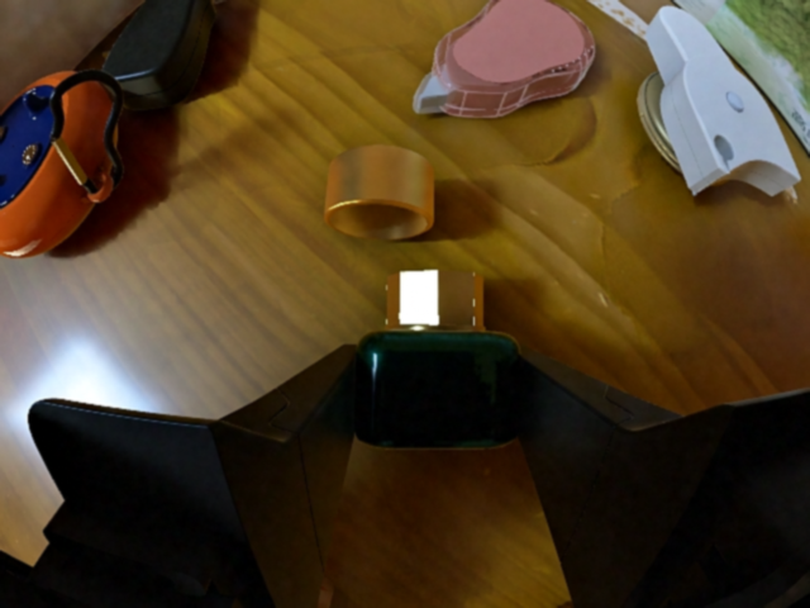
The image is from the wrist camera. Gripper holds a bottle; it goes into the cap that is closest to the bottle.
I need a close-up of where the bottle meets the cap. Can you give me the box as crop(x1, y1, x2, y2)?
crop(270, 110, 610, 450)
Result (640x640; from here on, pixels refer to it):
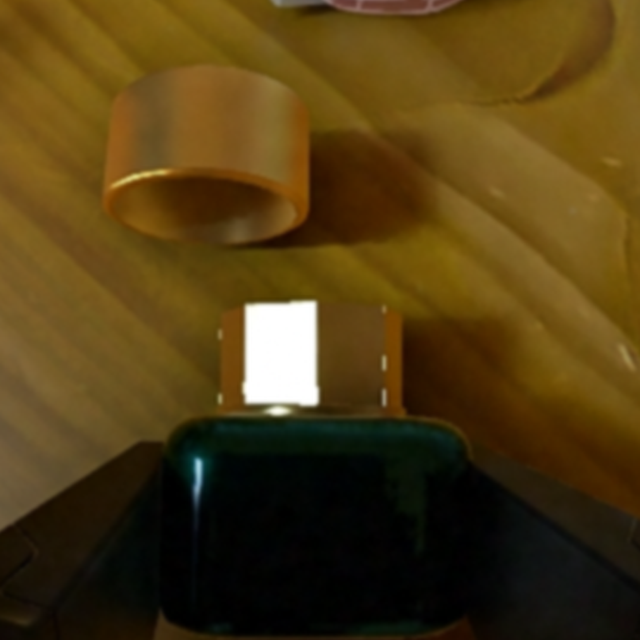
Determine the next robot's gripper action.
Tilt the bottle's tail end 5.1° toward the viewer, pivoting on its leading end. Shift the bottle 15.9 mm to the left and 1.2 mm away from the viewer. Then push it straight in.
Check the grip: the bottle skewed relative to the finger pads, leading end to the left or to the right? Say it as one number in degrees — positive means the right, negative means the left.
0.6
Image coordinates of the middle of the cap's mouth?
x=204, y=213
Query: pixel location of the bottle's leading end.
x=311, y=311
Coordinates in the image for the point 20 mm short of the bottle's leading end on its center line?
x=309, y=454
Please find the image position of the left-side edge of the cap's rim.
x=114, y=212
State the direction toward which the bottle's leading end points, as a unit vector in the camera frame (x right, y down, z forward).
[0.02, -1.00, 0.08]
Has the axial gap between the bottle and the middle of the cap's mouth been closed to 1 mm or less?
No
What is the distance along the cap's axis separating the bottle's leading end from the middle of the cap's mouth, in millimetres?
14.7
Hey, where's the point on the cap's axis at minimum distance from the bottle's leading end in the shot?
x=200, y=310
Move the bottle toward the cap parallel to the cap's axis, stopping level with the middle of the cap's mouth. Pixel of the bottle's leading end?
x=312, y=213
